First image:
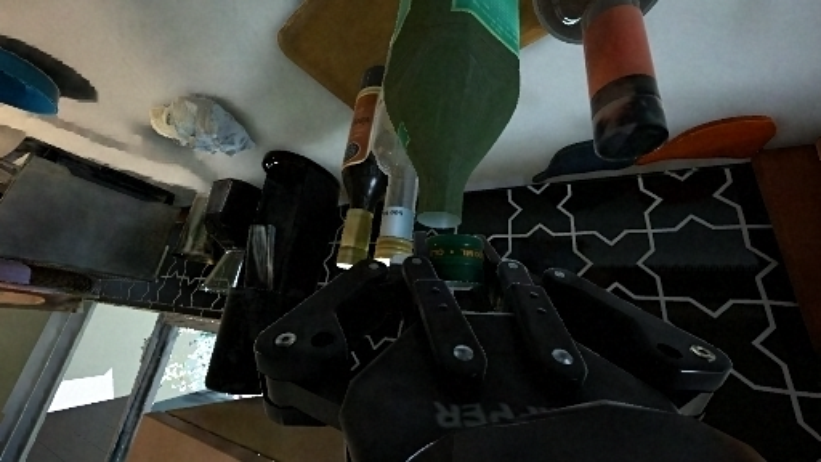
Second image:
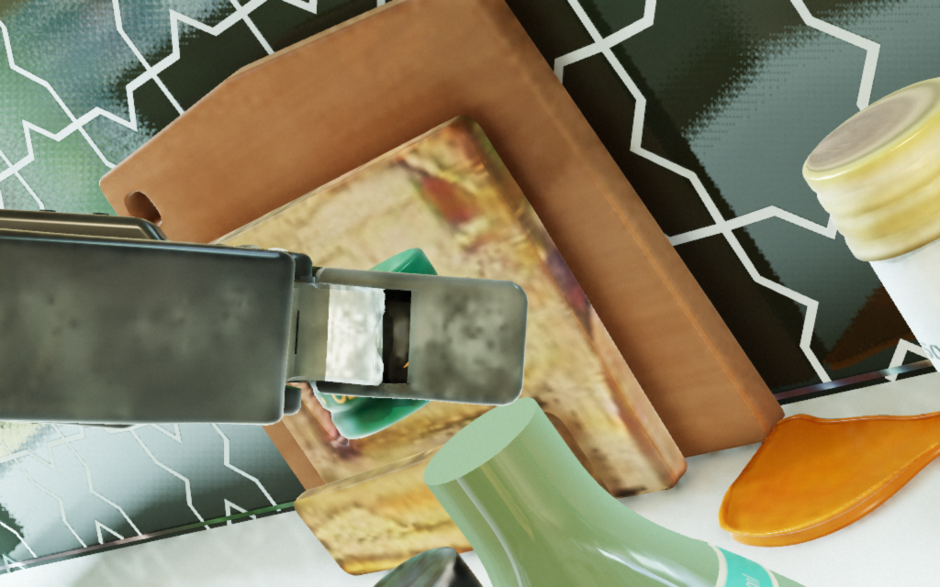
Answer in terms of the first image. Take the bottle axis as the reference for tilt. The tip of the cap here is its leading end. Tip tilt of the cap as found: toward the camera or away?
As found, the tip is tilted 4° toward the camera.

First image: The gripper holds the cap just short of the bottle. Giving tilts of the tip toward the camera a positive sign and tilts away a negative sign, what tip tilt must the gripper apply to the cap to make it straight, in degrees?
-4°

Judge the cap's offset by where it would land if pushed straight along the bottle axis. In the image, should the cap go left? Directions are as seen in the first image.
Yes

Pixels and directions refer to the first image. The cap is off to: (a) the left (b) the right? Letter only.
b

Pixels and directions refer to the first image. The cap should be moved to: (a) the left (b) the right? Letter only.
a

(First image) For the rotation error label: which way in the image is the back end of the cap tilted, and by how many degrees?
Right, 4°

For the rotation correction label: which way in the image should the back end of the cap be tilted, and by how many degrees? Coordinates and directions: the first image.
Left, 4°

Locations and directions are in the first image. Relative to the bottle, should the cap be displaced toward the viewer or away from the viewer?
Away from the viewer

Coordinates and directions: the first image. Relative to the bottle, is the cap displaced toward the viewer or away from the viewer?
Toward the viewer
